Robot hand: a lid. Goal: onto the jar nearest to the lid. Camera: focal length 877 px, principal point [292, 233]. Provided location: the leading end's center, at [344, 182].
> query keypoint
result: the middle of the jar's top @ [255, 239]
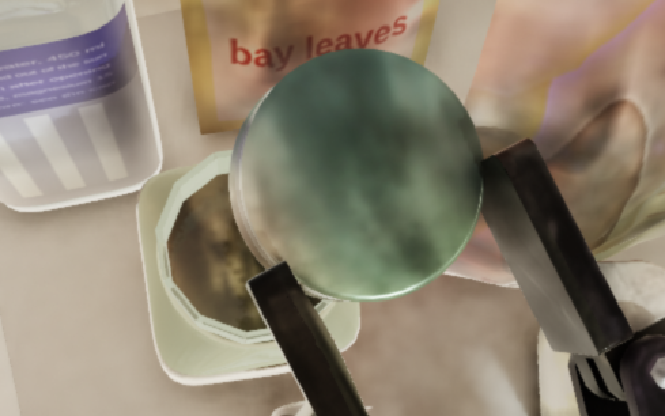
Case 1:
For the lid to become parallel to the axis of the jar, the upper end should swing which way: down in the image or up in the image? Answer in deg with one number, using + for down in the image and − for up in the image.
-11
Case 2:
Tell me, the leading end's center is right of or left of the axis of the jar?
right
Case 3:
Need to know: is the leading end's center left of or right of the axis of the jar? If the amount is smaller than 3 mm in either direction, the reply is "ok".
right
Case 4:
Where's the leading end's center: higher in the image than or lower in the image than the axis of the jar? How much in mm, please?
9 mm higher
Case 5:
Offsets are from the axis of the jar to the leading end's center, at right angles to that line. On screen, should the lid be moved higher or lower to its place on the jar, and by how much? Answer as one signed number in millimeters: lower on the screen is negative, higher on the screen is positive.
-9 mm
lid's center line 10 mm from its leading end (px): [357, 178]
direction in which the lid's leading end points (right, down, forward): [-0.18, 0.02, 0.98]
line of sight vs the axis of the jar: 12°
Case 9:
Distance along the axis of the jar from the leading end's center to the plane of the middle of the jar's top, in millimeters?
Hard to tell from nearly end-on: probably 0 to 12 mm. A look from the side would help.
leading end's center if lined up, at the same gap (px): [256, 229]
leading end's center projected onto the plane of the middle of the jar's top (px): [337, 195]
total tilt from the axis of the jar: 12°
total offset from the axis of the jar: 19 mm
